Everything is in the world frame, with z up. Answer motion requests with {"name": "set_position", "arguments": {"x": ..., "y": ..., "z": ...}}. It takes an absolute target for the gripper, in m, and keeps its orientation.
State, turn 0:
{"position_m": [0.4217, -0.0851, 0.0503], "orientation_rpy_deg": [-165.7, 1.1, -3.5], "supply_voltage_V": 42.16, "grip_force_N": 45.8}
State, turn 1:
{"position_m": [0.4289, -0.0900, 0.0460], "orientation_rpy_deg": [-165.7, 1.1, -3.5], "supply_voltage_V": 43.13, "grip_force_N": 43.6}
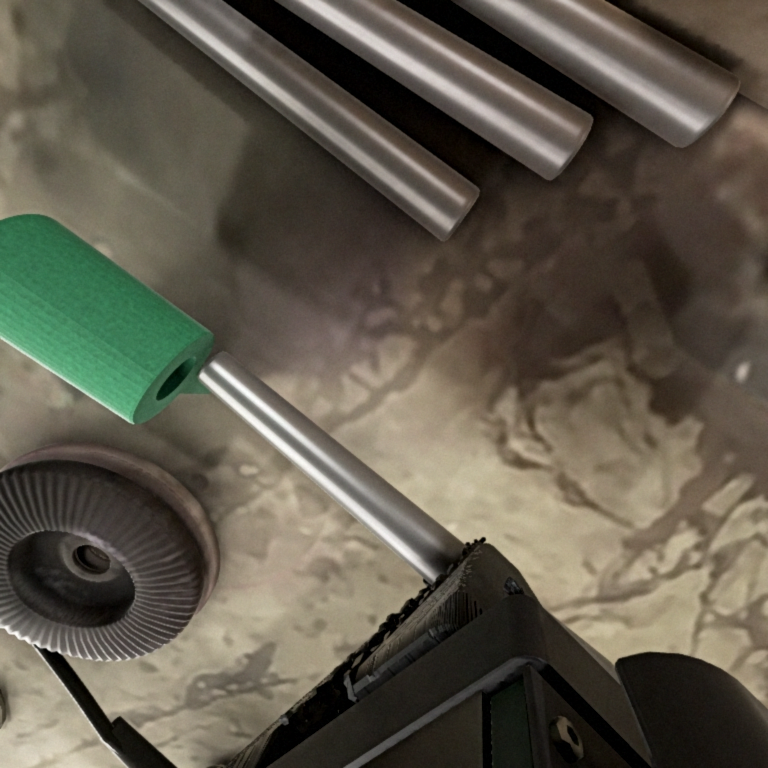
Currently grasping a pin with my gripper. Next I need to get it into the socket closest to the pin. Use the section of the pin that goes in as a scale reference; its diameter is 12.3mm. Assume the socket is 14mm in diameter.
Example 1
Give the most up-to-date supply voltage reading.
43.13 V
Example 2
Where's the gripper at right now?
[0.4289, -0.0900, 0.0460]
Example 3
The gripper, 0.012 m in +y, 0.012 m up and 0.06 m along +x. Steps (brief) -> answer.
Now at [0.4289, -0.0900, 0.0460]
Move by [0.0600, 0.0120, 0.0120]
x: 0.4289 + 0.0600 = 0.4889
y: -0.0900 + 0.0120 = -0.0780
z: 0.0460 + 0.0120 = 0.0580
=> {"name": "set_position", "arguments": {"x": 0.4889, "y": -0.0780, "z": 0.0580}}
